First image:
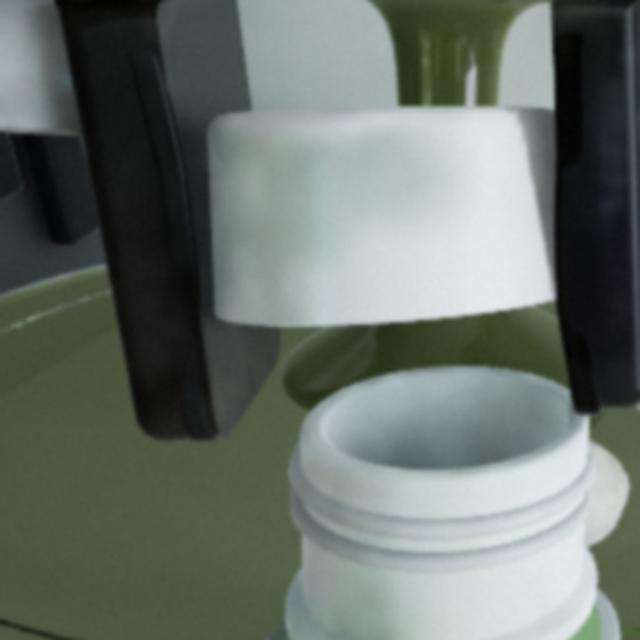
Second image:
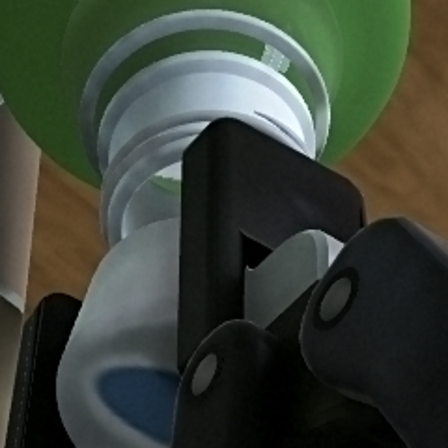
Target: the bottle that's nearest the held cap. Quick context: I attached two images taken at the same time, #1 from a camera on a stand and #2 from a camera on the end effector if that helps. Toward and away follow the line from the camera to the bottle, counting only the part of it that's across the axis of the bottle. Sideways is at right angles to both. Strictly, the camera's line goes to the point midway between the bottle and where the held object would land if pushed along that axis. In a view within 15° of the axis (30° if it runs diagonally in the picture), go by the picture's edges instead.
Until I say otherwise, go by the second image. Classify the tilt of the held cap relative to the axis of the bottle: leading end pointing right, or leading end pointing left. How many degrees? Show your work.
Leading end at (211, 323)
10 mm back along its center line: (196, 375)
If it were straight, that would be at (214, 380)
The difference has a component of 18.3 px left
At about 8.89 px/mm, that's 18.3 / 8.89 = 2.1 mm
Its tail end leans asin(2.1 / 10) = 12° that way, so its leading end points right
Answer: 12° right

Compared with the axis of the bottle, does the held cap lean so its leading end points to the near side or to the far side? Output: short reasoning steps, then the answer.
Leading end at (211, 323)
10 mm back along its center line: (196, 375)
If it were straight, that would be at (214, 380)
The difference has a component of 4.8 px to the near side
At about 6.65 px/mm, that's 4.8 / 6.65 = 0.7 mm
Its tail end leans asin(0.7 / 10) = 4° that way, so its leading end points to the far side
Answer: far side

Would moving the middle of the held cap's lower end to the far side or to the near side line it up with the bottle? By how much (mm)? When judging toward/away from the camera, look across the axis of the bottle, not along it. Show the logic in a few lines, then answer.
The second image: leading end at (211, 323), bottle at (212, 232)
The first image: leading end at (405, 300), bottle at (450, 414)
Let g be the gap along the axis, d the offset away from the second image's camera, and s the offset to the right in the second image
s ≈ -0.7 mm
In the second image it looks 10.7 mm out along the axis: 0.6 g + 0.8 d = 10.7
In the first image it looks 10.5 mm out along the axis: 0.91 g - 0.22 d - 0.34 s = 10.5
Solving: g = 12.3 mm, d = 4.2 mm
Answer: 4.2 mm to the near side
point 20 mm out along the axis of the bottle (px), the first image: (451, 212)
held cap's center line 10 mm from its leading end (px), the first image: (399, 189)
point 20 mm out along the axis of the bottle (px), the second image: (218, 338)
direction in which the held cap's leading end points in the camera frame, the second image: [0.17, -0.50, 0.85]
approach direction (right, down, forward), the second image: [-0.03, -0.57, 0.82]
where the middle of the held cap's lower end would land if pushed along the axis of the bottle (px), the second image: (208, 259)
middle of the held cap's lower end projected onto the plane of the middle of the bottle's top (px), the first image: (405, 424)

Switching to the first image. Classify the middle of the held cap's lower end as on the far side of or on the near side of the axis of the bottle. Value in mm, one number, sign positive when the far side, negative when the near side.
-1.6
